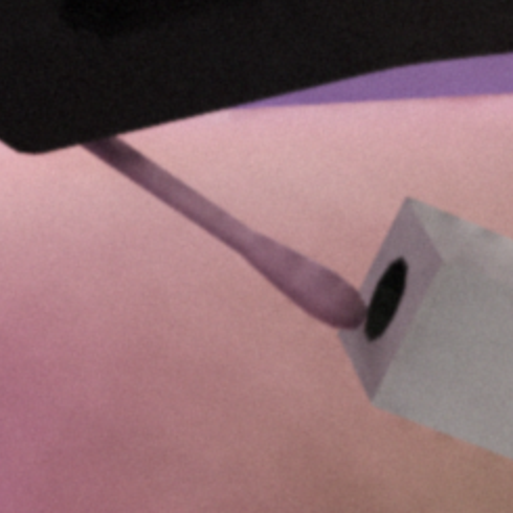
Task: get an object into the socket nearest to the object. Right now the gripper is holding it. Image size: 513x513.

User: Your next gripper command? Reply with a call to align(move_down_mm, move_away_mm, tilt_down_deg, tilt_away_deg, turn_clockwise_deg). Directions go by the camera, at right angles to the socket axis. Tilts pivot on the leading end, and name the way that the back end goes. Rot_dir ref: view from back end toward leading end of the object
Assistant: align(-2.5, -2.0, 12, 10, 0)
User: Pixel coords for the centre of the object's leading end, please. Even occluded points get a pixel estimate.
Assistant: (362, 321)
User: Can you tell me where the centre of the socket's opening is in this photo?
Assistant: (385, 299)
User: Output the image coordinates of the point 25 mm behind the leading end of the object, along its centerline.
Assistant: (133, 163)
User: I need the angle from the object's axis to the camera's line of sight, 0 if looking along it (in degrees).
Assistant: 62°
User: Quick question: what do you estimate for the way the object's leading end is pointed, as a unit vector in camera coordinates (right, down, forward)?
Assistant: [0.68, 0.48, 0.55]
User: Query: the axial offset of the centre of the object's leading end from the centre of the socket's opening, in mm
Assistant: 0.6 mm
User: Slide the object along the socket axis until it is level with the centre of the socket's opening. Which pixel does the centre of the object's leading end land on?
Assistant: (368, 323)
